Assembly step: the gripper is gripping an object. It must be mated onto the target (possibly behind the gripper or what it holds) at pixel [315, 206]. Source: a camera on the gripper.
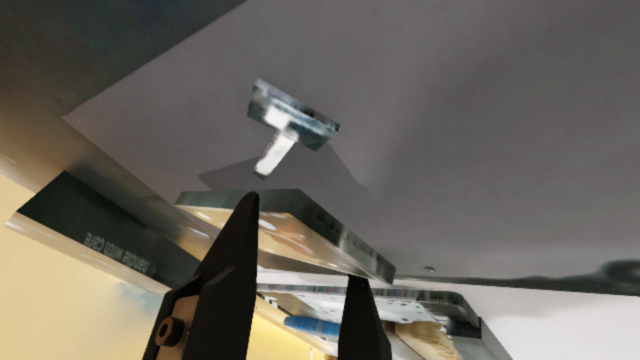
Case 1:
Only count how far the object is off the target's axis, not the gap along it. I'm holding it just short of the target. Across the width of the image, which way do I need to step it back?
To the right.
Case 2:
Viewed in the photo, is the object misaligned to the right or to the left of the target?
Left
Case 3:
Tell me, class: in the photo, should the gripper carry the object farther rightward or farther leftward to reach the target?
It should carry it farther rightward.
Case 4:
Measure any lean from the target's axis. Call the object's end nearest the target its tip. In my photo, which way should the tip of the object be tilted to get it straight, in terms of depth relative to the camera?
Away from the camera
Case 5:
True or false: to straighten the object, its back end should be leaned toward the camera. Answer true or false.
true
